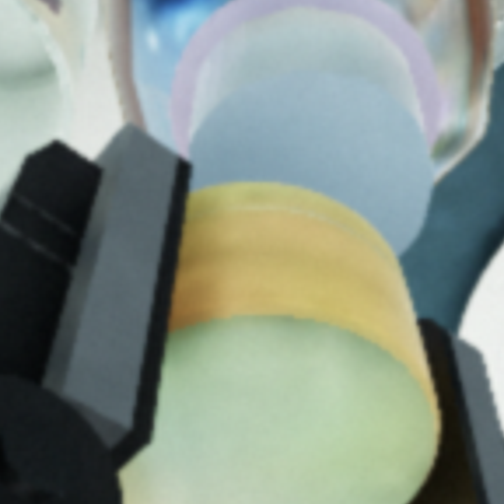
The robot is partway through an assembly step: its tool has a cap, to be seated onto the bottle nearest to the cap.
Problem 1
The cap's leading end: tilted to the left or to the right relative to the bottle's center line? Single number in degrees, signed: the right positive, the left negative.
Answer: -3

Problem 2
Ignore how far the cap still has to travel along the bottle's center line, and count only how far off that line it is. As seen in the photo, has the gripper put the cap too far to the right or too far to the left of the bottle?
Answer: It has put it too far to the left.

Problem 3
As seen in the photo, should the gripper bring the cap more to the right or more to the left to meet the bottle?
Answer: It should bring it more to the right.

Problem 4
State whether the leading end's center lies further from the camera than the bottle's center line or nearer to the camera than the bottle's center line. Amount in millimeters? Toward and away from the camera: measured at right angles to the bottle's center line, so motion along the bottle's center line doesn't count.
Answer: 9.6 mm further

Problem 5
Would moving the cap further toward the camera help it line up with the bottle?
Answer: Yes
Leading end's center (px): [251, 317]
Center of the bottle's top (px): [309, 186]
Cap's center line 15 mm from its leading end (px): [256, 415]
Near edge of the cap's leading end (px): [249, 179]
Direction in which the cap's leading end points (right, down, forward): [-0.07, -0.41, 0.91]
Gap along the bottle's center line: 10.3 mm
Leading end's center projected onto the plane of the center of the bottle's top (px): [253, 262]
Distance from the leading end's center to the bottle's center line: 11.3 mm
